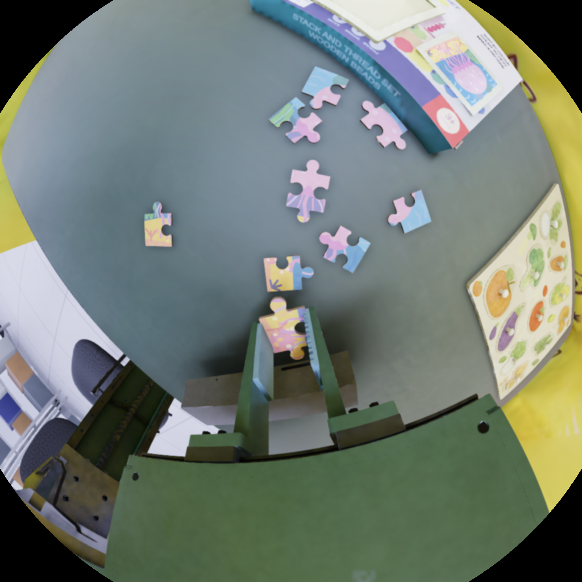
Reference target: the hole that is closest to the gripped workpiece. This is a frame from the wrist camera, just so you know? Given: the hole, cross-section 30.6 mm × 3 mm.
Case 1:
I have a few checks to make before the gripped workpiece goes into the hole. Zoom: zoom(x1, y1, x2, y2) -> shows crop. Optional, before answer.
zoom(250, 280, 380, 410)
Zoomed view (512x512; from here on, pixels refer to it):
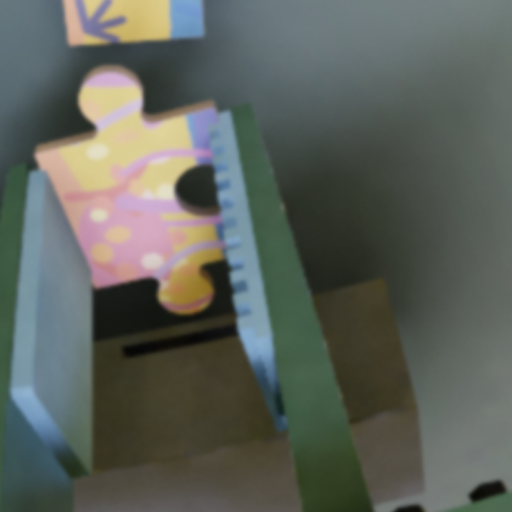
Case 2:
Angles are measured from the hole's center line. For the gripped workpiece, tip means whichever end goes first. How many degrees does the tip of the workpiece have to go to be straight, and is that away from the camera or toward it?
12.9°, away from the camera
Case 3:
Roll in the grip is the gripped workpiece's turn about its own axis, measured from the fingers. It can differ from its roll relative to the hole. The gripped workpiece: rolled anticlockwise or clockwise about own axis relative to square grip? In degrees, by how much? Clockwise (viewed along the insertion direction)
clockwise, 1.1°
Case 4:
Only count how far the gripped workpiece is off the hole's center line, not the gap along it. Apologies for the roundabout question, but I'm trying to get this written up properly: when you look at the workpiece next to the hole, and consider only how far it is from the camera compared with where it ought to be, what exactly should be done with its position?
Move it farther from the camera
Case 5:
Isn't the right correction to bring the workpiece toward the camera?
No
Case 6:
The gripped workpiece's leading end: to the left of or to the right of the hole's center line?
right
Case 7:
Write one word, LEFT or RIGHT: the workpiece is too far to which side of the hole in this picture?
RIGHT
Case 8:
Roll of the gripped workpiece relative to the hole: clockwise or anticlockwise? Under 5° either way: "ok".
ok
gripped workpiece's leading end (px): (193, 308)
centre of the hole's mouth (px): (192, 339)
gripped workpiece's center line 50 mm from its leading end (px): (103, 77)
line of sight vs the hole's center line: 34.0°
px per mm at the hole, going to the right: 4.8
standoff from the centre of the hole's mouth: 23.4 mm
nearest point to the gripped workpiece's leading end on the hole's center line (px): (162, 276)
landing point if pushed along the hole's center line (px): (220, 369)
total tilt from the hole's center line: 13.1°
